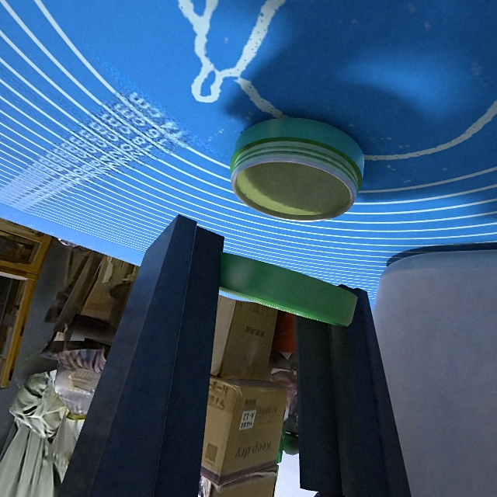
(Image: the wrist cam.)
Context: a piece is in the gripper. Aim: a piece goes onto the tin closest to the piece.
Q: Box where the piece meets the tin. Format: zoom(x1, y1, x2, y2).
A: zoom(140, 50, 430, 340)
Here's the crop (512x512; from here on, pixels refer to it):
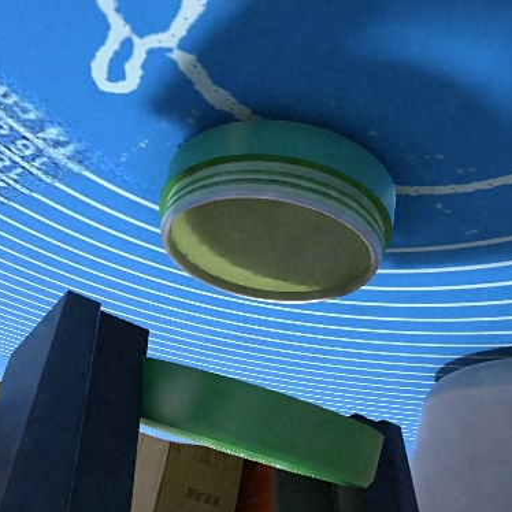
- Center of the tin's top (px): (265, 259)
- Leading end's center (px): (238, 396)
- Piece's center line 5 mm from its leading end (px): (229, 425)
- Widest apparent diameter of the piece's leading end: 293 px
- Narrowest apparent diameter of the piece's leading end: 28 px
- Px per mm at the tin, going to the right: 5.3
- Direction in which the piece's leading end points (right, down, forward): [0.29, -0.94, 0.15]
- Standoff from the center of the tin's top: 28.3 mm
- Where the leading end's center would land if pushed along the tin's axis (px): (265, 245)
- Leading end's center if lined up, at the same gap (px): (239, 403)
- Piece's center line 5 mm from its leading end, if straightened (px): (232, 426)
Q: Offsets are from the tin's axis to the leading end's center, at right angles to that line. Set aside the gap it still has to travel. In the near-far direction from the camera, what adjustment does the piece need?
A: Move it farther from the camera.
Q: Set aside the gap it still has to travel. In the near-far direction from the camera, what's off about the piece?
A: It's too near the camera.
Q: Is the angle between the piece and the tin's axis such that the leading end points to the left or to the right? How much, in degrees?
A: 6° right
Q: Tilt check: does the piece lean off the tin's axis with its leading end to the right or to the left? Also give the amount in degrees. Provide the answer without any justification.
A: 6° right
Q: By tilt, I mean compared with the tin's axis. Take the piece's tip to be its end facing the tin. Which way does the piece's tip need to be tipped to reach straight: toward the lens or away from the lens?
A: Away from the lens, by 8°.
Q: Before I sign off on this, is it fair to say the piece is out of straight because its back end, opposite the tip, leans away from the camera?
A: Yes
